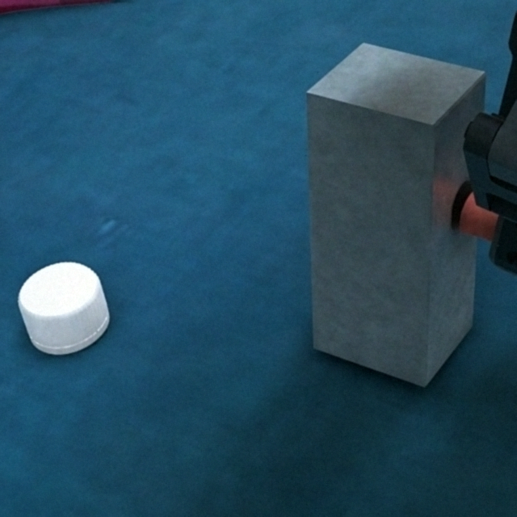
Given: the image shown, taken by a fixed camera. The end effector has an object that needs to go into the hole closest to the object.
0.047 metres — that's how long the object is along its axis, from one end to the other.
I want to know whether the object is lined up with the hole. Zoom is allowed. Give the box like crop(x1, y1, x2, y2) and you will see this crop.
crop(397, 130, 517, 250)
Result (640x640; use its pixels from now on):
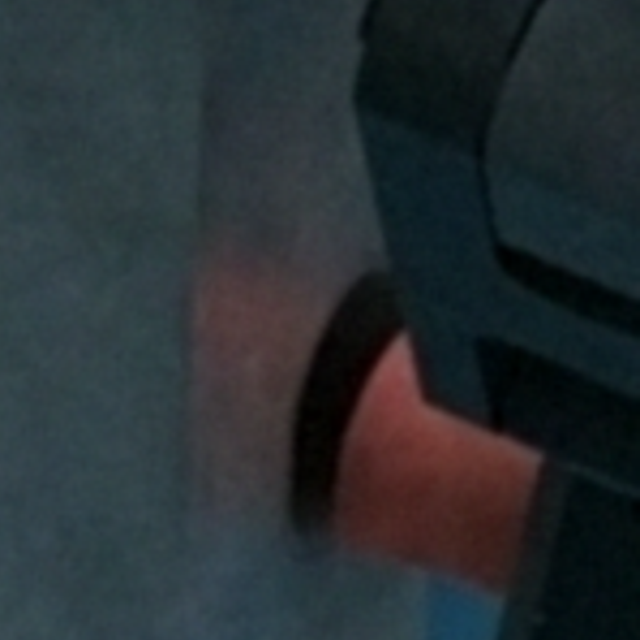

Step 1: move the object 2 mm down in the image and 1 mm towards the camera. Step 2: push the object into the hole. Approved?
No. That move goes the wrong way. Tilt the object's back end 3° up in the image, pivoting on its leading end. Shift the object 2 mm up in the image and 1 mm towards the camera. Then guide it straight in.
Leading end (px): (386, 436)
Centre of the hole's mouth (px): (350, 401)
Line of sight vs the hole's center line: 70°
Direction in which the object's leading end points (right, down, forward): [-0.84, -0.33, 0.43]
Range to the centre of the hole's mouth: 50.0 cm
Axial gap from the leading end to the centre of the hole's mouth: 3 mm
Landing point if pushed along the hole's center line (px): (350, 426)
